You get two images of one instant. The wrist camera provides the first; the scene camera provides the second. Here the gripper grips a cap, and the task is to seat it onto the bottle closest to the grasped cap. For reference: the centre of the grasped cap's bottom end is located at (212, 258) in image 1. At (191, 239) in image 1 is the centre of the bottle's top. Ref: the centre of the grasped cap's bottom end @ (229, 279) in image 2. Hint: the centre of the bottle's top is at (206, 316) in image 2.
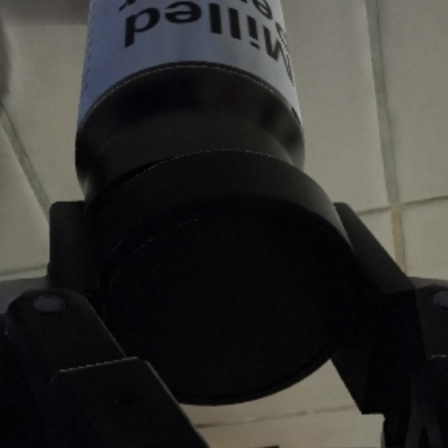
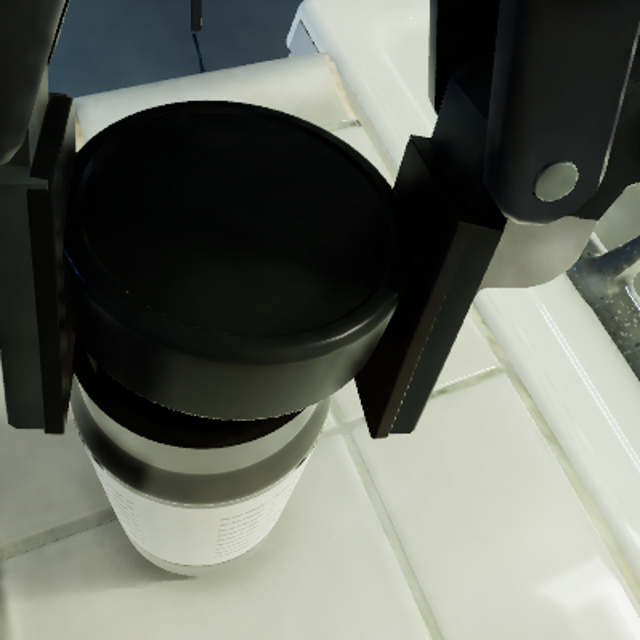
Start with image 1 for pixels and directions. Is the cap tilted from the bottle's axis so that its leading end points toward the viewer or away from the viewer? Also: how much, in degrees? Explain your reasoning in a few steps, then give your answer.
Leading end at (212, 258)
10 mm back along its center line: (221, 297)
If it were straight, that would be at (214, 303)
The difference has a component of 5.6 px toward the viewer
At about 3.99 px/mm, that's 5.6 / 3.99 = 1.4 mm
Its back end leans asin(1.4 / 10) = 8° that way, so its leading end points away from the viewer
Answer: Away, 8 deg
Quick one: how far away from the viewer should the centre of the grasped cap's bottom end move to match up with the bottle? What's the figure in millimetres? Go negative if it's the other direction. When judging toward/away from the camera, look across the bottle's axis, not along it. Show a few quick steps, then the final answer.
Image 1: leading end at (212, 258), bottle at (191, 239)
Image 2: leading end at (229, 279), bottle at (206, 316)
Let g be the gap along the axis, d the offset away from image 1's camera, and s the offset to the right in image 1
s ≈ 3.4 mm
In image 1 it looks 3.3 mm out along the axis: 0.72 g + 0.69 d - 0.01 s = 3.3
In image 2 it looks 5.3 mm out along the axis: 0.47 g - 0.87 d + 0.15 s = 5.3
Solving: g = 6.5 mm, d = -2.0 mm
Answer: 2.0
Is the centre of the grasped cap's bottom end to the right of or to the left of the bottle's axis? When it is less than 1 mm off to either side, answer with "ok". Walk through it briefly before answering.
Leading end at (212, 258), bottle at (191, 239)
Gap along the axis ≈ 6.5 mm
Pushed straight on, it lands at (210, 231)
Its miss has a component of 19.5 px to the right
Scale that way ≈ 5.67 px/mm
Offset = 19.5 / 5.67 = 3.4 mm
Answer: Right
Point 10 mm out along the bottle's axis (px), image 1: (193, 282)
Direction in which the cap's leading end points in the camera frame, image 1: [-0.05, -0.57, 0.82]
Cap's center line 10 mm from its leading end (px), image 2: (239, 229)
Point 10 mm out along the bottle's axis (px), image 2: (207, 281)
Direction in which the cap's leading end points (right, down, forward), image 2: [-0.20, 0.60, 0.77]
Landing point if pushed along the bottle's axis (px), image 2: (227, 302)
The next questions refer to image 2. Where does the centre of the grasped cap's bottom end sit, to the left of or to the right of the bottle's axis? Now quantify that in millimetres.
Right, 3.0 mm
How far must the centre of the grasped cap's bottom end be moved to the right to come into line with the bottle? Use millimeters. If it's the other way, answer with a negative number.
-3.0
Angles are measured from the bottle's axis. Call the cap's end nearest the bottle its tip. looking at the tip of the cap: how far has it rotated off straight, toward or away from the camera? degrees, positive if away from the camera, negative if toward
-9°
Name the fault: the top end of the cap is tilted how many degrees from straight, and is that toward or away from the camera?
9 degrees away from the camera
